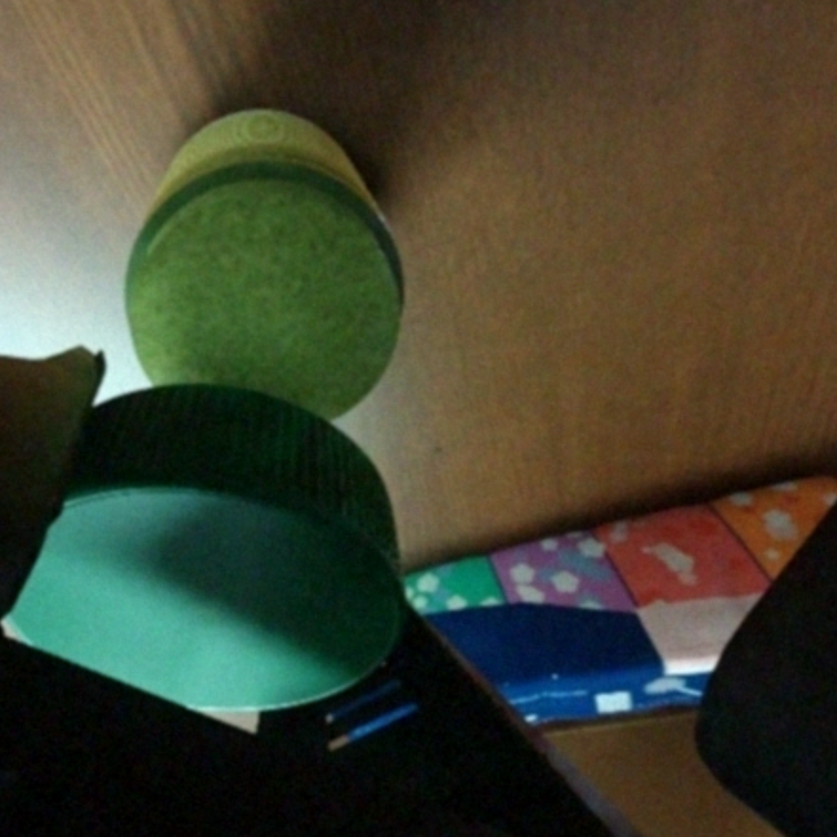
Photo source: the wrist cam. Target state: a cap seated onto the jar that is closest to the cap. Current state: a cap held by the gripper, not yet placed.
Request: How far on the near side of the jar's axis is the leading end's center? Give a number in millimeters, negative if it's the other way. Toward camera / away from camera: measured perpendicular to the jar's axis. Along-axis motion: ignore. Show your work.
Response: Leading end at [213, 528], jar at [265, 338]
Gap along the axis ≈ 36.9 mm
Pushed straight on, it lands at [224, 409]
Its miss has a component of 72.3 px to the far side
Scale that way ≈ 3.6 px/mm
Offset = 72.3 / 3.6 = 20.1 mm
So: -20.1
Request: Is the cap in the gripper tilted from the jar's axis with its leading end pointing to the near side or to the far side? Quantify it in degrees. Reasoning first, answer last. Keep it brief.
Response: If it were straight, the cap would be seen about 52° from end-on
It's seen about 50° from end-on
Its tail end leans 52 - 50 = 2° to the near side, so its leading end points to the far side
So: 2° to the far side
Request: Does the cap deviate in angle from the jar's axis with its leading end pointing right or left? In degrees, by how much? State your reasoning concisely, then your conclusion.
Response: Leading end at [213, 528]
20 mm back along its center line: [198, 626]
If it were straight, that would be at [205, 628]
The difference has a component of 6.8 px left
At about 6.31 px/mm, that's 6.8 / 6.31 = 1.1 mm
Its tail end leans asin(1.1 / 20) = 3° that way, so its leading end points right
So: 3° right
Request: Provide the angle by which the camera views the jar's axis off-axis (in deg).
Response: 30
